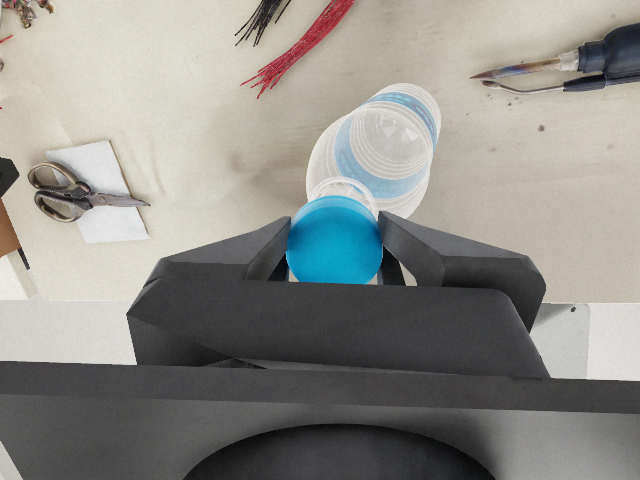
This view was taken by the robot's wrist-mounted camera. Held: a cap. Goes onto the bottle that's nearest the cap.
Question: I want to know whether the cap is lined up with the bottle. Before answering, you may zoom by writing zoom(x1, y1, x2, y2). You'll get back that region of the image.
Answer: zoom(240, 160, 420, 340)
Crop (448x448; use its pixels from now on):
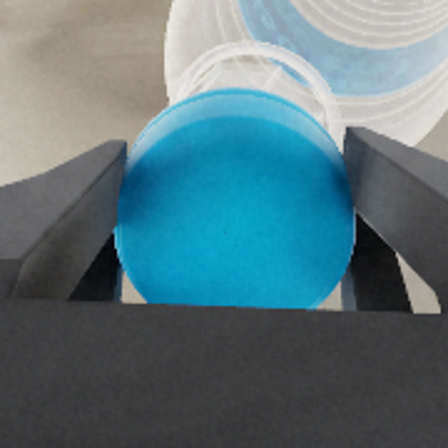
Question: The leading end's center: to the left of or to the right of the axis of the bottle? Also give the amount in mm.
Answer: right, 5.9 mm
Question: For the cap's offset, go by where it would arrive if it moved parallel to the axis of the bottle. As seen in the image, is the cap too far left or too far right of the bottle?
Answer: Too far right
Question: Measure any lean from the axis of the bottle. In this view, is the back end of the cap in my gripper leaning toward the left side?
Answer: No
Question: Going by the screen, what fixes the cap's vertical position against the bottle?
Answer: Bring it lower
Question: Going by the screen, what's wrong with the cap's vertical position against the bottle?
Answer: It's high
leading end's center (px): [234, 195]
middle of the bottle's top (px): [234, 156]
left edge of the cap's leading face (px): [121, 192]
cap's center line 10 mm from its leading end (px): [234, 223]
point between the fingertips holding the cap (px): [234, 173]
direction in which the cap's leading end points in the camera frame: [0.03, -0.37, 0.93]
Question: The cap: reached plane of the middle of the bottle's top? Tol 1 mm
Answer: no
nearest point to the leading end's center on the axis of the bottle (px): [195, 214]
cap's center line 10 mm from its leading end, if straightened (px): [215, 226]
